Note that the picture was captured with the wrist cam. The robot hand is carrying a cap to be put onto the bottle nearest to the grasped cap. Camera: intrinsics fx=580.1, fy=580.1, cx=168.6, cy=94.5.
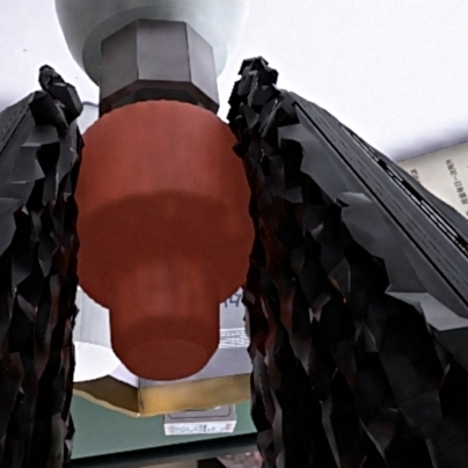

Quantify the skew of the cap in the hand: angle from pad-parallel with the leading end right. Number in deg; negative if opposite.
+0.1
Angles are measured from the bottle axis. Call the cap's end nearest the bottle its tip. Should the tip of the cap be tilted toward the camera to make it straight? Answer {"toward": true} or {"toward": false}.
{"toward": true}
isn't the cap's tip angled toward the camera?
no
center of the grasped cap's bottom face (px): (158, 168)
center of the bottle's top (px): (157, 118)
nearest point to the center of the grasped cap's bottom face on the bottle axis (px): (158, 167)
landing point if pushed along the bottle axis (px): (157, 120)
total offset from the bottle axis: 0.02 cm
